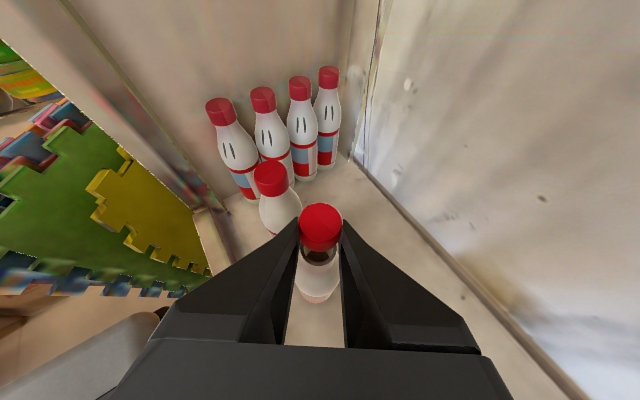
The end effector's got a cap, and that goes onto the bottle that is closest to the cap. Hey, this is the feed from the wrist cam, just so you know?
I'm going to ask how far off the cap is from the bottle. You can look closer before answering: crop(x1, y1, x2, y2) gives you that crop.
crop(260, 170, 380, 290)
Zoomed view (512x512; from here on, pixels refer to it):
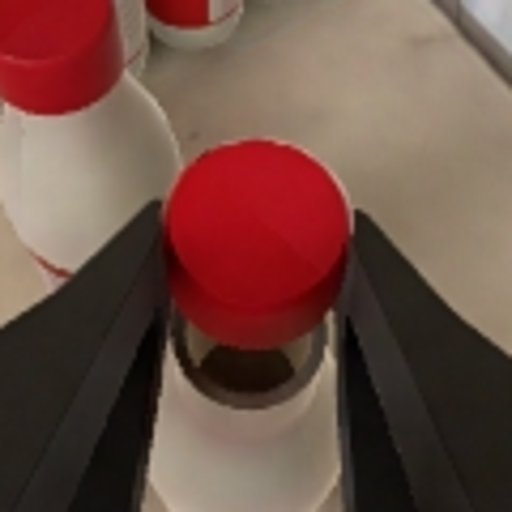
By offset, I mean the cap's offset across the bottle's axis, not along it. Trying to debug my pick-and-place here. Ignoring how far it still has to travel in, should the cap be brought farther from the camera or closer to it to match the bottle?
Closer
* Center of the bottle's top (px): (249, 329)
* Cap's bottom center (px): (255, 260)
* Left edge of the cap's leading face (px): (165, 254)
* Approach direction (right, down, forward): [-0.03, 0.52, 0.85]
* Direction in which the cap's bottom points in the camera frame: [-0.03, 0.51, 0.86]
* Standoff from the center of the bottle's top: 1.6 mm
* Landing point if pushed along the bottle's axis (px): (254, 264)
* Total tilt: 1°
